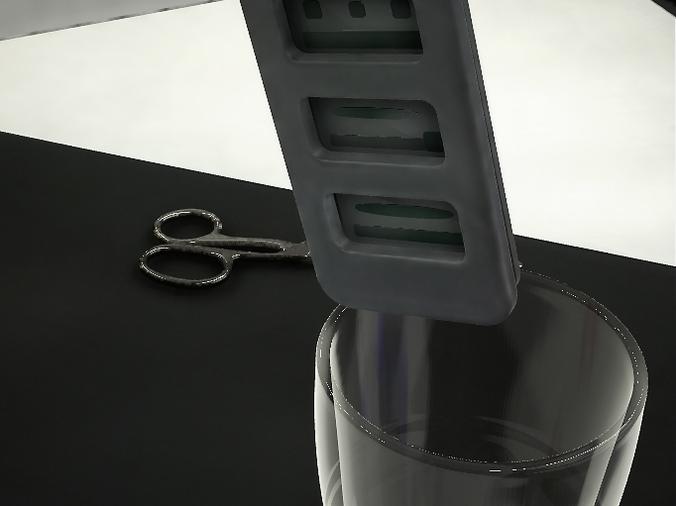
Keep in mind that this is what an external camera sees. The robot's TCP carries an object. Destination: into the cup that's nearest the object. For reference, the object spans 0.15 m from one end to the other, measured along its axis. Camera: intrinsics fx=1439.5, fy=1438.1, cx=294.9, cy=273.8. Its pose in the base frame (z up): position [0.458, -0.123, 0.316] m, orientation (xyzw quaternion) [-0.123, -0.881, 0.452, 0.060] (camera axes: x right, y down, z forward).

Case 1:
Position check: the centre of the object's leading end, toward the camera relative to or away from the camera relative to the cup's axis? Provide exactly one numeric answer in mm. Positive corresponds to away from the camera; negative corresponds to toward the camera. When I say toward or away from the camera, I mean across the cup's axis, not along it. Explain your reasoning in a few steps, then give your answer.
Lower end at (419, 312), cup at (481, 357)
Gap along the axis ≈ 14.7 mm
Pushed straight in, it lands at (416, 362)
Its miss has a component of 9.6 px toward the camera
Scale that way ≈ 2.66 px/mm
Offset = 9.6 / 2.66 = 3.6 mm
So: -3.6
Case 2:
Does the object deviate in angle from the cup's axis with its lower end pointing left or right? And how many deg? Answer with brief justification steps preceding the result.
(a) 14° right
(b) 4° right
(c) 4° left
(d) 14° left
Lower end at (419, 312)
50 mm back along its center line: (374, 121)
If it were straight, that would be at (430, 122)
The difference has a component of 57.0 px left
At about 4.76 px/mm, that's 57.0 / 4.76 = 12.0 mm
Its rear end leans asin(12.0 / 50) = 14° that way, so its lower end points right
So: a
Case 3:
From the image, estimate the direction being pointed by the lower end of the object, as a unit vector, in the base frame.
[-0.21, 0.13, -0.97]
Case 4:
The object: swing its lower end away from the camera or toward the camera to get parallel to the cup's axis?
away
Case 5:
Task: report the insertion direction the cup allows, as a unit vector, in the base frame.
[0.00, 0.00, -1.00]
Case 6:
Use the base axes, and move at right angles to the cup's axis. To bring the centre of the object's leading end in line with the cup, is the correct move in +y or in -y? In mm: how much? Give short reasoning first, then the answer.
Move right ≈ 15.0 mm, along [-0.92, 0.40, 0.00]
Move away from the camera ≈ 3.6 mm, along [-0.40, -0.92, 0.00]
y: 15.0 × 0.4 + 3.6 × -0.92 = 2.7 mm
So: +y, 2.7 mm
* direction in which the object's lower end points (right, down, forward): [0.24, 0.82, 0.51]
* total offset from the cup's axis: 15.5 mm
